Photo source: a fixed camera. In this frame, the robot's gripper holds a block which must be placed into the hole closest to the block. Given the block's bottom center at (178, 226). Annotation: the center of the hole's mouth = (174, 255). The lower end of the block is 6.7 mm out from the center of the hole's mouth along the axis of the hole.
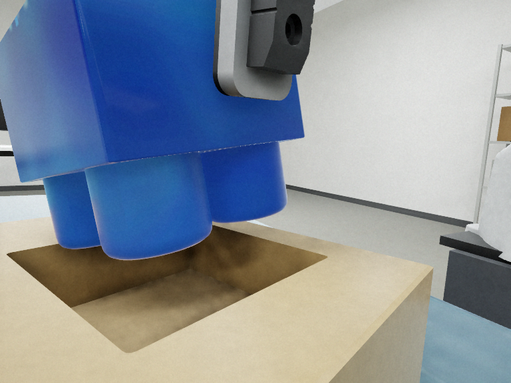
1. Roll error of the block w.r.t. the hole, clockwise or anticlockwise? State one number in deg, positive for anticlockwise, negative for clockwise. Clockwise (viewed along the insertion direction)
-2
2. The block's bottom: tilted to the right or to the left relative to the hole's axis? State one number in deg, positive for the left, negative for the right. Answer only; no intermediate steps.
-11
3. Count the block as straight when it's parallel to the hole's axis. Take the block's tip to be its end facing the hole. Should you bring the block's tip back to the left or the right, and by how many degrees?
The left, 11°
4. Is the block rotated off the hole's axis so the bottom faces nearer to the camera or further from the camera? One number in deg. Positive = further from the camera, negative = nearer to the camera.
-4
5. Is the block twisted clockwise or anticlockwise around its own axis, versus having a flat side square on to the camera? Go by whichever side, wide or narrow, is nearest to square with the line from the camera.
anticlockwise
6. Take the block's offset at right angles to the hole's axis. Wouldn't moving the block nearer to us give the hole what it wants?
Yes
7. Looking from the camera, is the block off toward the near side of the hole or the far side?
Far side
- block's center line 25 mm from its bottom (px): (163, 148)
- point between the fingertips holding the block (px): (167, 89)
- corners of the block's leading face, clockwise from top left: (49, 248), (194, 207), (302, 205), (140, 269)
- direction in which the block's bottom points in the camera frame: [0.16, 0.98, 0.11]
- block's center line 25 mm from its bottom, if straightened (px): (178, 147)
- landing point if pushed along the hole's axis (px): (177, 246)
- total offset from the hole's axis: 8 mm
